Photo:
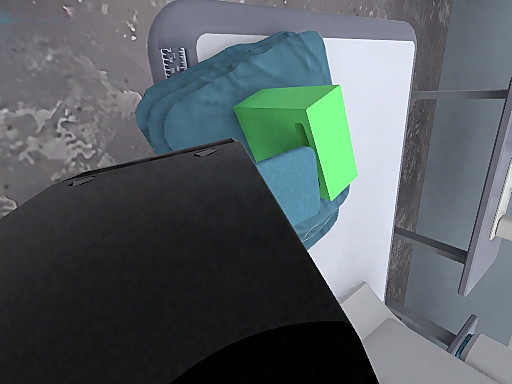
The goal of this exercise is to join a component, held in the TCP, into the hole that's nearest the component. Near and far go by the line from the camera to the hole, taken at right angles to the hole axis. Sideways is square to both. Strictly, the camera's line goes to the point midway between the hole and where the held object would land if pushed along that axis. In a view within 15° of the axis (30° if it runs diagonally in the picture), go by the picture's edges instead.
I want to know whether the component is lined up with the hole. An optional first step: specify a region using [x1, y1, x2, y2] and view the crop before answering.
[230, 100, 410, 280]
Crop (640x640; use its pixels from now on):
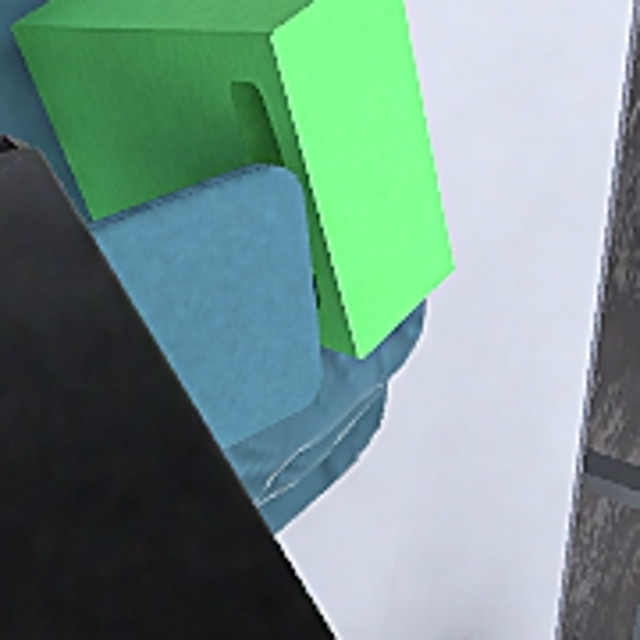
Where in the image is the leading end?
(303, 281)
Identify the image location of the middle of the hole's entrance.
(278, 201)
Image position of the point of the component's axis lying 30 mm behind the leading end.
(192, 330)
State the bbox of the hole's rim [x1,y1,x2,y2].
[232, 80, 319, 307]
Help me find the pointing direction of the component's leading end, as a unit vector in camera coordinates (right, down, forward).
[0.86, -0.35, 0.38]
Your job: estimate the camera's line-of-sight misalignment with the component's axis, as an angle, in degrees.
55 degrees
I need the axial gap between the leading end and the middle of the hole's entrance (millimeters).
8.9 mm
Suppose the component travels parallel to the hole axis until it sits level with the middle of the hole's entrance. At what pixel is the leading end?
(328, 259)
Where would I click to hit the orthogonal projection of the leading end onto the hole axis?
(252, 223)
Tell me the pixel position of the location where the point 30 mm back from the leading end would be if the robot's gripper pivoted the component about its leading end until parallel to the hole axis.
(211, 363)
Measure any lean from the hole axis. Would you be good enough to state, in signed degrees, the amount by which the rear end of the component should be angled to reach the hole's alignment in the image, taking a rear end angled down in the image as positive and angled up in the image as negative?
+15°
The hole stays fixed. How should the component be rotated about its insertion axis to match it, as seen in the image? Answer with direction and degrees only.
clockwise 3 degrees
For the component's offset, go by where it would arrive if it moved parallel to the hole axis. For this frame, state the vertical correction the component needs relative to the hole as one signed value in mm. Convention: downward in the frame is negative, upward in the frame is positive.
+17.1 mm
